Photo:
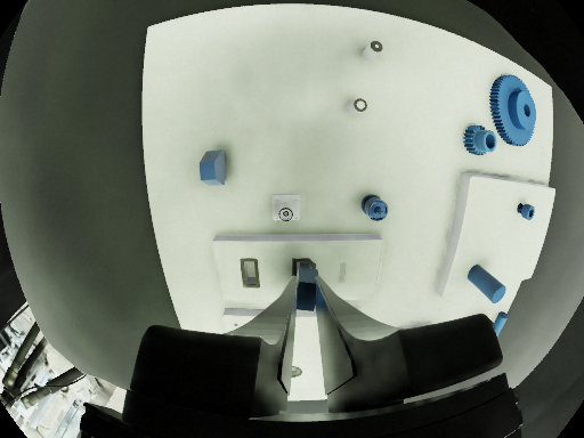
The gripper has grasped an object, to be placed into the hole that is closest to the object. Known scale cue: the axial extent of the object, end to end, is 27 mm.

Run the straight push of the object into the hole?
Yes. It's lined up and straight, so slide it straight in.
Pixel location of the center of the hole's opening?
(303, 273)
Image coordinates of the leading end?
(304, 273)
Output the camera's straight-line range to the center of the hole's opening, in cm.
16.4 cm
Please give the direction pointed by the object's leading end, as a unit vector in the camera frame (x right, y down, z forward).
[0.00, -0.32, 0.95]
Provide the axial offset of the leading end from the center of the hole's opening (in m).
0.000 m
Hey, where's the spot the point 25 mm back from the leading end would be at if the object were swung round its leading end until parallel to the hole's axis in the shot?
(306, 295)
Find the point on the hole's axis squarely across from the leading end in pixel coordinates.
(303, 273)
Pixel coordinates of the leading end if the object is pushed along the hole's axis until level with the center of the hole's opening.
(304, 273)
